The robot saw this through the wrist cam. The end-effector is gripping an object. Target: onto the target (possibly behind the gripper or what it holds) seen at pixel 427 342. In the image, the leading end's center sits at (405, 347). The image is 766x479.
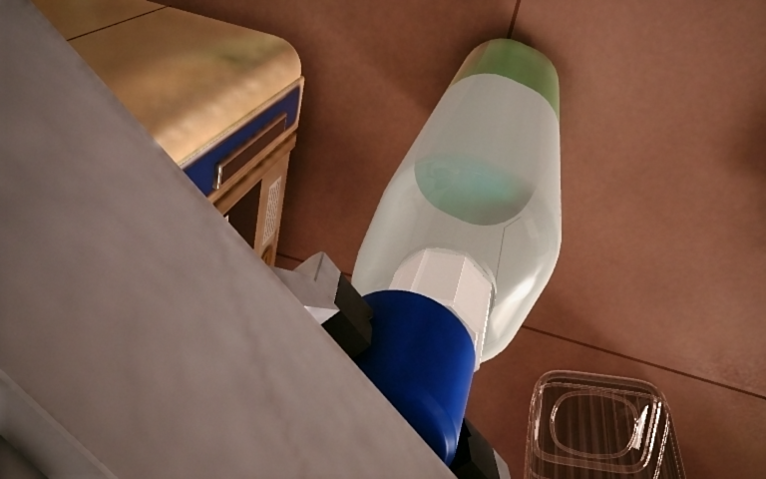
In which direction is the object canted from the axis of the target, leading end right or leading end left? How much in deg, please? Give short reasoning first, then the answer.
Leading end at (405, 347)
10 mm back along its center line: (392, 380)
If it were straight, that would be at (394, 377)
The difference has a component of 1.0 px left
At about 5.27 px/mm, that's 1.0 / 5.27 = 0.2 mm
Its back end leans asin(0.2 / 10) = 1° that way, so its leading end points right
=> right, 1 deg
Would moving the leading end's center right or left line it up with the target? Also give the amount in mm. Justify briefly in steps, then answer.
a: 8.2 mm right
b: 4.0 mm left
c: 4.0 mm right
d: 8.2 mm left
Leading end at (405, 347), target at (427, 342)
Gap along the axis ≈ 3.3 mm
Pushed straight on, it lands at (408, 338)
Its miss has a component of 19.5 px left
Scale that way ≈ 4.85 px/mm
Offset = 19.5 / 4.85 = 4.0 mm
=> c
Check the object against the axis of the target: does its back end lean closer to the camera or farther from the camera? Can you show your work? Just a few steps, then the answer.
If it were straight, the object would be seen about 37° from end-on
It's seen about 41° from end-on
Its back end leans 41 - 37 = 4° farther from the camera, so its leading end points closer to the camera
=> farther
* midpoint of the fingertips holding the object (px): (383, 375)
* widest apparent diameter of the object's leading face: 143 px
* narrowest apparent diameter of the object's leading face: 108 px
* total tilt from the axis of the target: 4 deg
